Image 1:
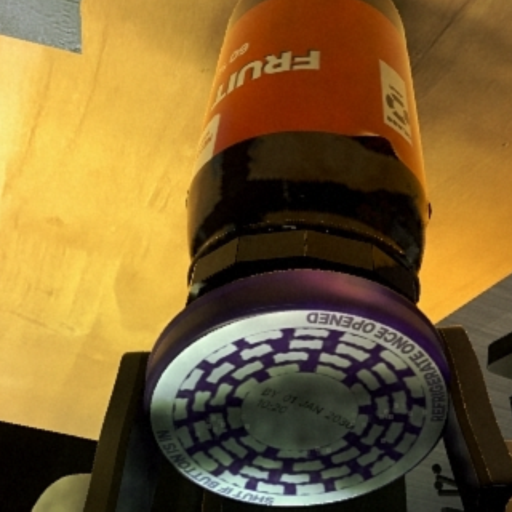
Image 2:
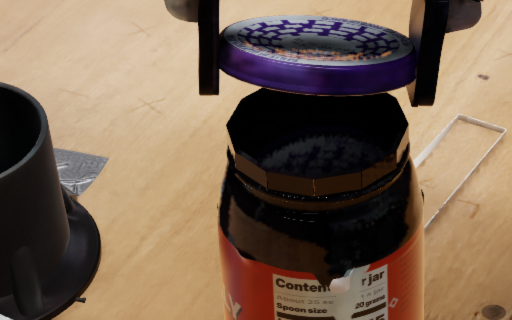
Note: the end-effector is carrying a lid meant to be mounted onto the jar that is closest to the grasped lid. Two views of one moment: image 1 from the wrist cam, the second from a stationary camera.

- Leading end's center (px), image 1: (297, 385)
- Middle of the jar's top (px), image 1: (301, 324)
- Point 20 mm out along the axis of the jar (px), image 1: (296, 402)
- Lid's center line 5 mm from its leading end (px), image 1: (298, 404)
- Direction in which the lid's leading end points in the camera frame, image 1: [-0.03, -0.51, 0.86]
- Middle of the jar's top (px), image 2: (317, 124)
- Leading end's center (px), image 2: (316, 66)
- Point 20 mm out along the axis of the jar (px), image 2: (315, 74)
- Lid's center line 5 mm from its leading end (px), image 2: (317, 51)
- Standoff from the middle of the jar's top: 18.6 mm
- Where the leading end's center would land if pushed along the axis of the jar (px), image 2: (318, 112)
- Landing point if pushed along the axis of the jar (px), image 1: (301, 311)
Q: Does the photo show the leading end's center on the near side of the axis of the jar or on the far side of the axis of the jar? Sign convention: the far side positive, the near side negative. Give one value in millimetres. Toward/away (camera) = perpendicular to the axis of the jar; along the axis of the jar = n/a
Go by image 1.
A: -6.6
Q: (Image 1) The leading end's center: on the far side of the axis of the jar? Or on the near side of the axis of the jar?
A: Near side
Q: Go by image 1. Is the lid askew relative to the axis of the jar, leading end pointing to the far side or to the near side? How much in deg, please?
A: 18° to the far side
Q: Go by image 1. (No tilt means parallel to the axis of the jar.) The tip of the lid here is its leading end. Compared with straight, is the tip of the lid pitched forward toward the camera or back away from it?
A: The tip is pitched back away from the camera.
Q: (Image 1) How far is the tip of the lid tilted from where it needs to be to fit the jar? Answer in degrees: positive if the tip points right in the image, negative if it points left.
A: -5°
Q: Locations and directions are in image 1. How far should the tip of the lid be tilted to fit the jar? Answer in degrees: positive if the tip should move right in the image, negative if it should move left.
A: +5°
